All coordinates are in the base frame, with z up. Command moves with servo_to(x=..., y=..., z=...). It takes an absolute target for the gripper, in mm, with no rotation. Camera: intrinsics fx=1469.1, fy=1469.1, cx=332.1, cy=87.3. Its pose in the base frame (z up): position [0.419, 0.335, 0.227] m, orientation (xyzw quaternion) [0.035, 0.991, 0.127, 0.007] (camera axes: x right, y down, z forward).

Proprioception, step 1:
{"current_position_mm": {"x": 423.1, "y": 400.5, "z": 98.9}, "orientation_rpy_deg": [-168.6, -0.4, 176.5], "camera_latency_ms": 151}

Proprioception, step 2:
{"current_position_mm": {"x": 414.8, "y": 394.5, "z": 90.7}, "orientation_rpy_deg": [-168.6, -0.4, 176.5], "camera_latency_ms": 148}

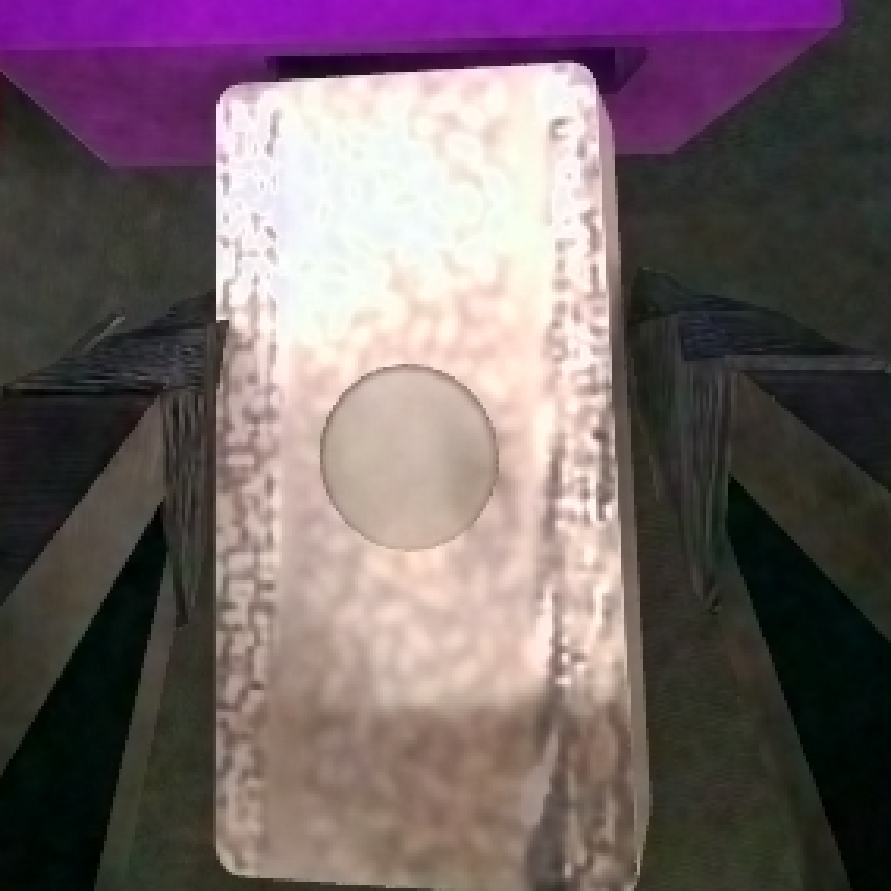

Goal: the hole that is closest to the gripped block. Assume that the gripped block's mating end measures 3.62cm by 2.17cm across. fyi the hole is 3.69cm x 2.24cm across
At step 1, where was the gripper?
{"x": 423.1, "y": 400.5, "z": 98.9}
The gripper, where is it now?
{"x": 414.8, "y": 394.5, "z": 90.7}
